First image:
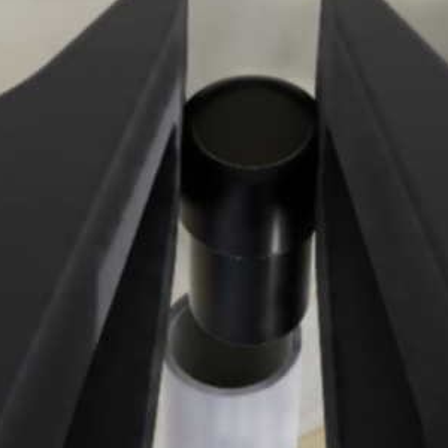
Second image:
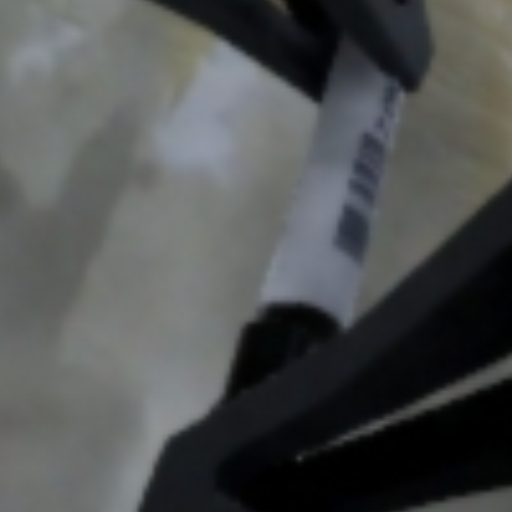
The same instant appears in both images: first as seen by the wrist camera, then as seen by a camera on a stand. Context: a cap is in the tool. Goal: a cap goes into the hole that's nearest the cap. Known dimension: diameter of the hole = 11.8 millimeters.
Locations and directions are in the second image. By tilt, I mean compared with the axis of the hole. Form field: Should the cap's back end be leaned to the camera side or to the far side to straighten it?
The back end should be leaned 2° to the far side.

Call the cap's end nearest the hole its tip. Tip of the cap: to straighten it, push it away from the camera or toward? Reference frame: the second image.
Toward

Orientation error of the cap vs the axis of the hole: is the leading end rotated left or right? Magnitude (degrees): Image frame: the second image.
2° left
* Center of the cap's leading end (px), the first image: (249, 298)
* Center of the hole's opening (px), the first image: (231, 334)
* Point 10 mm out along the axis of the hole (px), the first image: (231, 263)
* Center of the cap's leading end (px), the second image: (278, 338)
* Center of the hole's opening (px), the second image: (300, 326)
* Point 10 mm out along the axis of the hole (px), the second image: (283, 383)
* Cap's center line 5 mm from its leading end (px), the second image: (271, 366)
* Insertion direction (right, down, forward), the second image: [0.31, -0.74, 0.60]
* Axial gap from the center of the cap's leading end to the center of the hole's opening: 3.0 mm
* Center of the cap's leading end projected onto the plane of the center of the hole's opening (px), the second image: (284, 321)
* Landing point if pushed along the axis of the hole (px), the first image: (248, 319)
